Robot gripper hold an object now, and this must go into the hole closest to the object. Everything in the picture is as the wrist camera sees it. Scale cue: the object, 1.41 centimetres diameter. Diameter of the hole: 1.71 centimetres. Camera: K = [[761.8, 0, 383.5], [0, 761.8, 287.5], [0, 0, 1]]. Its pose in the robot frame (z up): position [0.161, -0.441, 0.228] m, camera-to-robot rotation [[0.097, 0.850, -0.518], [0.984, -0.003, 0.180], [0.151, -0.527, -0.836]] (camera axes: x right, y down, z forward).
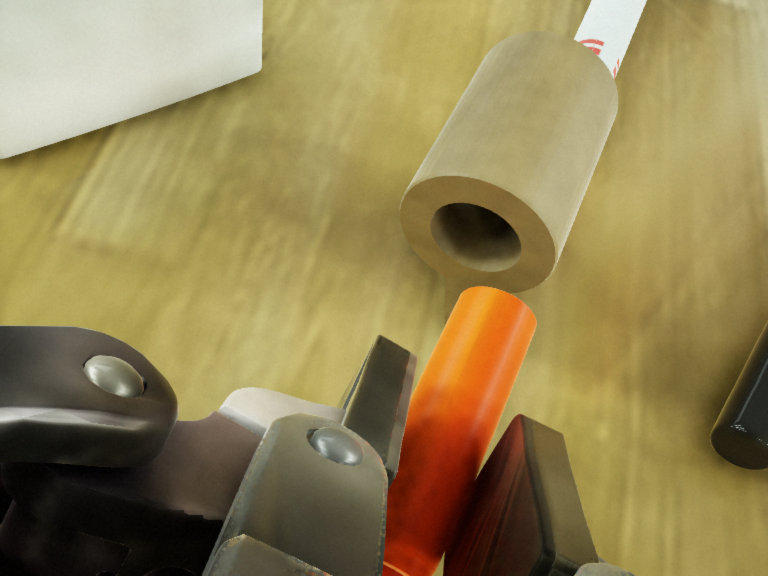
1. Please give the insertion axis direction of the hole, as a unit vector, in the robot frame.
[-0.86, 0.50, 0.00]
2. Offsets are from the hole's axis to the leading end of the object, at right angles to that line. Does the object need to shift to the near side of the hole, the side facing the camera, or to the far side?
near
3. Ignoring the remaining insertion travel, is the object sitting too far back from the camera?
Yes.
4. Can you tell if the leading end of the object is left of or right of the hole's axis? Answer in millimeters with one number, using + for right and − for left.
8.9
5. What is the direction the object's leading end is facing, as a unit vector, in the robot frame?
[-0.87, 0.50, 0.06]
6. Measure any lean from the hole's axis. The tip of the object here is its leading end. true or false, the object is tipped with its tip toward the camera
true
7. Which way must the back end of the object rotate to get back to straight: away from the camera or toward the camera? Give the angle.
Toward the camera, 3.5°
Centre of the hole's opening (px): (474, 238)
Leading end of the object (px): (497, 311)
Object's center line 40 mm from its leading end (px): (403, 526)
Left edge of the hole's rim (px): (431, 218)
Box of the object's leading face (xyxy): [459, 285, 536, 336]
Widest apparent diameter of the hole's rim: 96 px
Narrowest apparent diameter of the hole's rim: 61 px
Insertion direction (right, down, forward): [0.41, -0.74, 0.54]
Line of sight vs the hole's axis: 51.0°
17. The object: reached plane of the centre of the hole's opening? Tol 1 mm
No
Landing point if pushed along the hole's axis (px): (517, 266)
